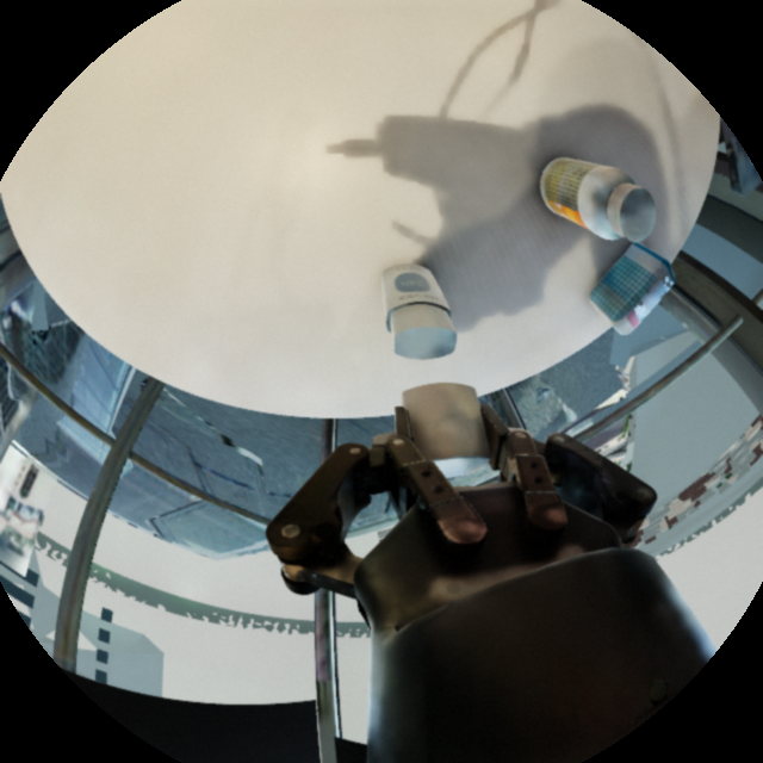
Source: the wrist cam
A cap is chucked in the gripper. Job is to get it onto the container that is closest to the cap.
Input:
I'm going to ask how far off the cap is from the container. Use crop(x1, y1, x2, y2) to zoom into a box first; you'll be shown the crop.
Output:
crop(350, 260, 580, 490)
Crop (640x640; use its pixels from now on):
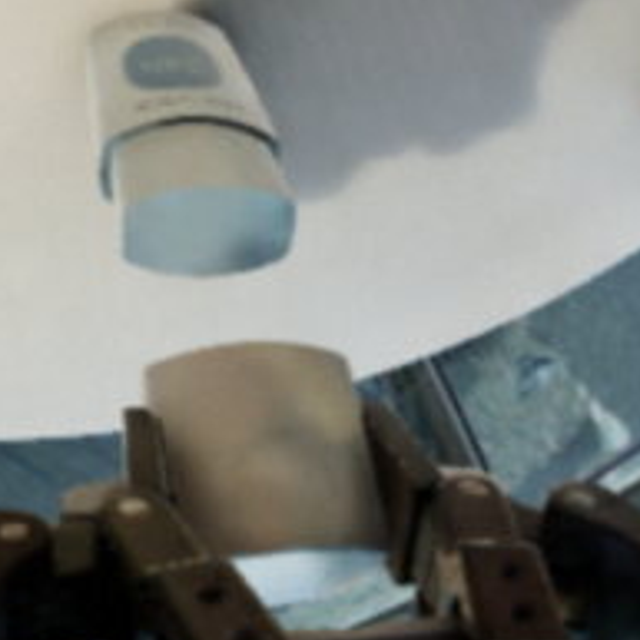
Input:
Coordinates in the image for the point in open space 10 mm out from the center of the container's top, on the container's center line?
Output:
[217, 261]
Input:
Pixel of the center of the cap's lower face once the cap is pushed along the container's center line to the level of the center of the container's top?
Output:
[222, 299]
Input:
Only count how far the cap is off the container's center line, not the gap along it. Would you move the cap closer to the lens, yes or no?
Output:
Yes
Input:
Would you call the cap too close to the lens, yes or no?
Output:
No
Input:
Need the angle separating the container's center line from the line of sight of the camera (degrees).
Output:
38°
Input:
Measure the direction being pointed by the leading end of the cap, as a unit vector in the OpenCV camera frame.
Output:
[-0.03, -0.79, 0.61]
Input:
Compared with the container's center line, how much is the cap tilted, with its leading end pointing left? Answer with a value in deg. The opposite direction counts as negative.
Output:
-4
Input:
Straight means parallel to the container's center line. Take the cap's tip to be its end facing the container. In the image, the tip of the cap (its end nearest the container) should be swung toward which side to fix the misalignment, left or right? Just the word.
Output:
left
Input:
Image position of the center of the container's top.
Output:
[209, 233]
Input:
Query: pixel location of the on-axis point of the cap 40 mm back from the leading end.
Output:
[270, 555]
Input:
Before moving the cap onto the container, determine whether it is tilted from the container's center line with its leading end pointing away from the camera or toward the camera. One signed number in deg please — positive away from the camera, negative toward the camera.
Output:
-8
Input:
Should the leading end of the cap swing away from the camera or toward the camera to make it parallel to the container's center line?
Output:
away
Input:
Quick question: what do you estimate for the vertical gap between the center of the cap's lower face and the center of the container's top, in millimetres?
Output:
27 mm
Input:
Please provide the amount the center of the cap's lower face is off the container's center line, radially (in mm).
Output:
20 mm
